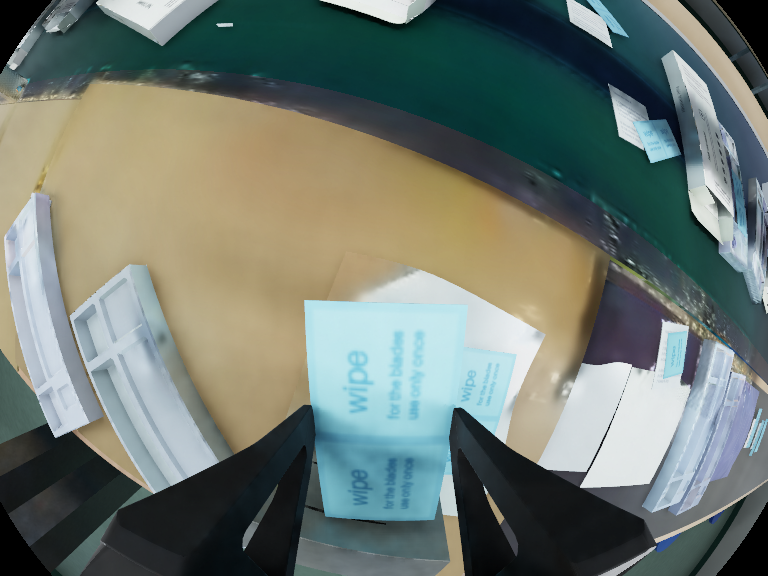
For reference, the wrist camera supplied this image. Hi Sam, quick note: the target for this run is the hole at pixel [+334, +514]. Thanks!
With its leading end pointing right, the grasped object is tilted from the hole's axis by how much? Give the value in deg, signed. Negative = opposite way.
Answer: 15.5
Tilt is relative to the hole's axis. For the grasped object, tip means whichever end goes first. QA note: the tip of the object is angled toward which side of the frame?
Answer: Right
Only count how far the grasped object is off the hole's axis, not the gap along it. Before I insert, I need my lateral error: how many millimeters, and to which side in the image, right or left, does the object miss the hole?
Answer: 20.6 mm, right
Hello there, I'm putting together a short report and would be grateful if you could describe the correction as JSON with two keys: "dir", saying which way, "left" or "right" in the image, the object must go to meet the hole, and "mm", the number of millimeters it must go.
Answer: {"dir": "left", "mm": 20.6}
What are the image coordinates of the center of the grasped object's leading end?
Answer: (379, 520)
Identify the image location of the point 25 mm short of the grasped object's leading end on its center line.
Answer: (380, 487)
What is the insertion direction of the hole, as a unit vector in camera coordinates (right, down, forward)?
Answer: [-0.30, 0.93, 0.19]
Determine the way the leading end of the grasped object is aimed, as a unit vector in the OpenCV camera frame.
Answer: [-0.03, 0.98, 0.19]
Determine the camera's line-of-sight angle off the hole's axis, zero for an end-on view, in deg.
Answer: 35.3
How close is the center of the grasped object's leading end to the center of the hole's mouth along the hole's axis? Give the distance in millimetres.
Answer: 7.5 mm
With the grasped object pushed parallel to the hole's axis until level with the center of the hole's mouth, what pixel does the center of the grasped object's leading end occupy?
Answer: (375, 527)
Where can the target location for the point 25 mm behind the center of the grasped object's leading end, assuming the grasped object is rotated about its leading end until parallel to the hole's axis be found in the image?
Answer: (396, 490)
